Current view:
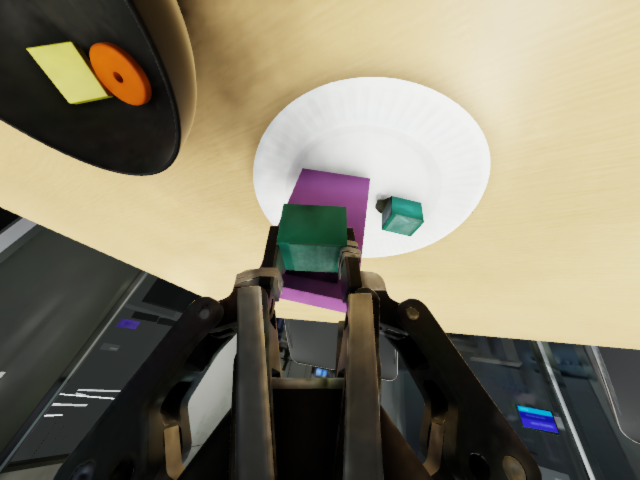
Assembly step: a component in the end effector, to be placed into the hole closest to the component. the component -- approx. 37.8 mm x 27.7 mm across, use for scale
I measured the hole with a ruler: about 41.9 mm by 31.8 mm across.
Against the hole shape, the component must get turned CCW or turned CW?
CW
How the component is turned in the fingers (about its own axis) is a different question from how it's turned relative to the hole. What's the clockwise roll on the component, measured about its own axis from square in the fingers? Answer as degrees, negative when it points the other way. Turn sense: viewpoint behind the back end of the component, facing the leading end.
2
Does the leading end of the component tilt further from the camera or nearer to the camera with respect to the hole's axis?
Further
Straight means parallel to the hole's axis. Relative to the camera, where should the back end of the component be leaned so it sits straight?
Away from the camera
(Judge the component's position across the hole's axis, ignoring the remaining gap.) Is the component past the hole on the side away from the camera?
Yes
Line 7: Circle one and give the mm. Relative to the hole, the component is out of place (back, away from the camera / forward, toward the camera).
Back, away from the camera, 2 mm
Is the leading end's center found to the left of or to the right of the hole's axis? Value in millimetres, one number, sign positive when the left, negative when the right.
0
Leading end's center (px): (313, 254)
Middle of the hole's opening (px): (313, 259)
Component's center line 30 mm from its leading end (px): (313, 232)
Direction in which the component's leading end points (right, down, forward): [-0.03, 0.51, 0.86]
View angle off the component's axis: 26°
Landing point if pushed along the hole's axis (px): (313, 256)
